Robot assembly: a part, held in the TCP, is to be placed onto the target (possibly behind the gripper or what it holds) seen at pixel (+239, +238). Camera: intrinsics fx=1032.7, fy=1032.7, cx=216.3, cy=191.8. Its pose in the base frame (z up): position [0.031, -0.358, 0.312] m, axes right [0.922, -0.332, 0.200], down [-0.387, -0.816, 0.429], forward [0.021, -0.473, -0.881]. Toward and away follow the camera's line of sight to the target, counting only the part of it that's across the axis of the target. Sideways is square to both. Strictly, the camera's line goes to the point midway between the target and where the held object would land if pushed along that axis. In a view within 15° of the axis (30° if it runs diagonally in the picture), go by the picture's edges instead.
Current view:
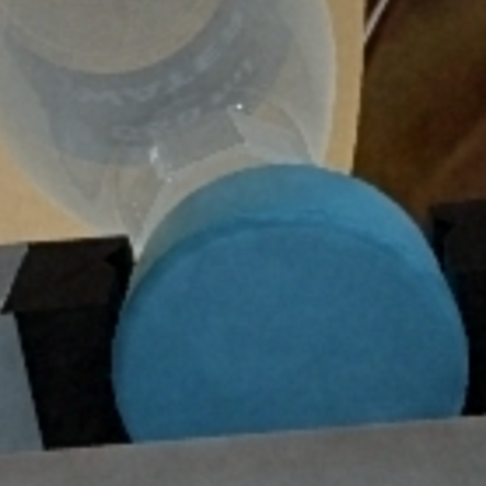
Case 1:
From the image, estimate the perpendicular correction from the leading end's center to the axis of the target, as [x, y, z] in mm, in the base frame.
[-0.9, -4.8, 0.0]
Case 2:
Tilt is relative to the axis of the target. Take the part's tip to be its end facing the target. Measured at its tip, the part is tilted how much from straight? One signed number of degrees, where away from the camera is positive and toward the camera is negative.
+13°
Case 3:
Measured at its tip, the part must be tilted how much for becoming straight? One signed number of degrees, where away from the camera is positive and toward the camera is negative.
-13°
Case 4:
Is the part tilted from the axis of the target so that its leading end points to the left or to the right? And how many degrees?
Right, 9°
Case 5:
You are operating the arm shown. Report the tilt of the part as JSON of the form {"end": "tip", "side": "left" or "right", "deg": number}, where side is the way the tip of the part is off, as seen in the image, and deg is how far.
{"end": "tip", "side": "right", "deg": 9}
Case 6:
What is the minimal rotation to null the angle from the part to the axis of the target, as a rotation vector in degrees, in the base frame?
[12, 10, 0]
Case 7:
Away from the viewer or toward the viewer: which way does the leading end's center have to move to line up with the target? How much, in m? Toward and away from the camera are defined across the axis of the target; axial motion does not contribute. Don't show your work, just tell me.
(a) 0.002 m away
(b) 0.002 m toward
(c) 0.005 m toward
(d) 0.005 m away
d
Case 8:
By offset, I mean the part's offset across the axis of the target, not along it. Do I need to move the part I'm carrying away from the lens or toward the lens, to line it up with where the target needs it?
I need to move it away from the lens.
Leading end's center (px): (284, 308)
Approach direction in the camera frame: [-0.20, -0.43, 0.88]
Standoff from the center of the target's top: 0.024 m
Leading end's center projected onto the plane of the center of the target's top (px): (233, 204)
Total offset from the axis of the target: 0.005 m
